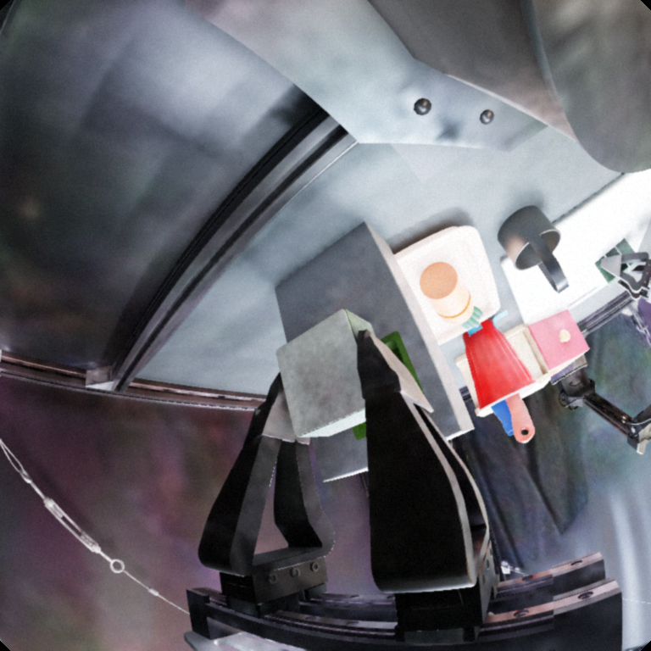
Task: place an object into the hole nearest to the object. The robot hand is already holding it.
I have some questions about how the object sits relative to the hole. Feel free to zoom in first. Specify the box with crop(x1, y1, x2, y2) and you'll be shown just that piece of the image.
crop(280, 290, 510, 520)
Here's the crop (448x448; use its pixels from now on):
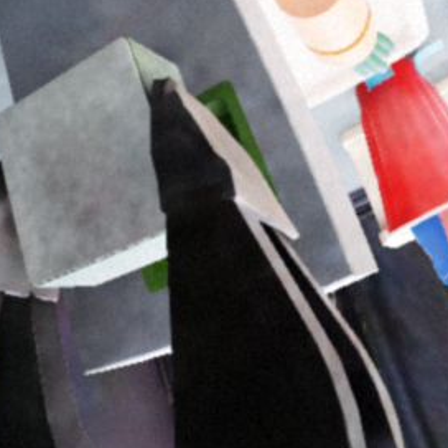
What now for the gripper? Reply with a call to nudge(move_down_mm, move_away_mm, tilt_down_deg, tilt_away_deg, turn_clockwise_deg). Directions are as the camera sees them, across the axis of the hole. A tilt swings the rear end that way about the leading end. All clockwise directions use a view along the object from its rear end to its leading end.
nudge(-0.3, 6.9, 0, 0, -1)
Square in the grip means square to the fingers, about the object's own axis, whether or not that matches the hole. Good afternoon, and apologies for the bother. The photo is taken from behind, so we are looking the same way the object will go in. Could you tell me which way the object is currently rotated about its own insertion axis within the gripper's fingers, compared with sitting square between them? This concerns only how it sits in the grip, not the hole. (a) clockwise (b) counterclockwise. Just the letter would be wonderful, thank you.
b
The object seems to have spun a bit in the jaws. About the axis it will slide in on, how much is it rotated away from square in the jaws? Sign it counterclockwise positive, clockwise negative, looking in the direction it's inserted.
4°
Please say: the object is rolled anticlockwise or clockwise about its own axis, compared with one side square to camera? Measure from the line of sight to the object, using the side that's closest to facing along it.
Anticlockwise
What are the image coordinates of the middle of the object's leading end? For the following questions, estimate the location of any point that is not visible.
[135, 177]
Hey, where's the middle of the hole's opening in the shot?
[189, 187]
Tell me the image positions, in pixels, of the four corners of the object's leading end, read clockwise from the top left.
[51, 135], [177, 62], [238, 226], [92, 287]
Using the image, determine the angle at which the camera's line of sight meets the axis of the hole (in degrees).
27
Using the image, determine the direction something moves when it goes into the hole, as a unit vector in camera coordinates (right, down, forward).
[0.59, 0.26, 0.77]
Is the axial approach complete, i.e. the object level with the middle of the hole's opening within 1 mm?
No
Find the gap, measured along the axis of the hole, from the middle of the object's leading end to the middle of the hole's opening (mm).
39.2
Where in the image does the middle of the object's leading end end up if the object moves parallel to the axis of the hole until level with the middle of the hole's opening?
[211, 193]
